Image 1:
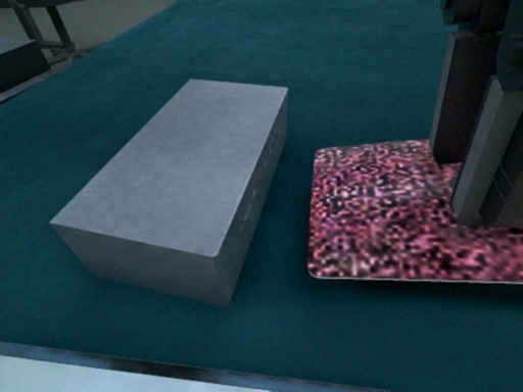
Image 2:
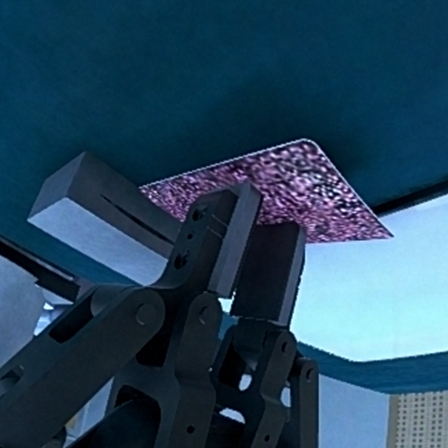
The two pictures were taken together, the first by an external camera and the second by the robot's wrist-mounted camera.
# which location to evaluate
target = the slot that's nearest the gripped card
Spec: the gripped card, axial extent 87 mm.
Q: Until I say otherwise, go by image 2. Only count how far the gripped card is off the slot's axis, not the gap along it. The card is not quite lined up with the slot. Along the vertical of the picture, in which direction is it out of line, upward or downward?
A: Downward

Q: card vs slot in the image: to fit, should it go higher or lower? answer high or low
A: high

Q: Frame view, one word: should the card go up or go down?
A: up

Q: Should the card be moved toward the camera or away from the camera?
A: toward the camera

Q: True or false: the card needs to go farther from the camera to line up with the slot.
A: False

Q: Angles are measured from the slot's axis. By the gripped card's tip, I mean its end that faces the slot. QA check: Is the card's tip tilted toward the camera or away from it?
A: The tip is tilted 11° away from the camera.

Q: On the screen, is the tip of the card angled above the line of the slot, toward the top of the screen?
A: Yes

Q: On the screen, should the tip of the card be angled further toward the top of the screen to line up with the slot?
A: No
